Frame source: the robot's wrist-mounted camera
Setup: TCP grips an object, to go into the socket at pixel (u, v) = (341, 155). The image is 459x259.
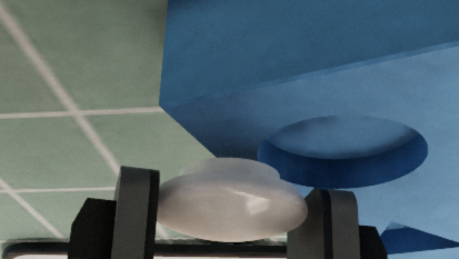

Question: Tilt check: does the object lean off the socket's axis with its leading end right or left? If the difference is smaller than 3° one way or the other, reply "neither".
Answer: neither
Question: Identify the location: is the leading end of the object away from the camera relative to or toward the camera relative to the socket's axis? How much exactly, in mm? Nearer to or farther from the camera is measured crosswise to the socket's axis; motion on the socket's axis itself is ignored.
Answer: 2 mm toward
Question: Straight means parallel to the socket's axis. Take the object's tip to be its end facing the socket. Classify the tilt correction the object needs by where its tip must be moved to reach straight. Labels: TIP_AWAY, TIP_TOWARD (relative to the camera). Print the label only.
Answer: TIP_AWAY
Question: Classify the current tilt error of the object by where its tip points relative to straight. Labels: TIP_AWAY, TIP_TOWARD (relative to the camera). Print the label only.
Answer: TIP_TOWARD
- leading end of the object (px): [229, 176]
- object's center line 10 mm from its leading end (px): [228, 226]
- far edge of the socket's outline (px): [336, 188]
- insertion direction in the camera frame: [0.03, -0.90, 0.43]
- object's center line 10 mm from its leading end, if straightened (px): [227, 225]
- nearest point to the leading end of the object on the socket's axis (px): [342, 180]
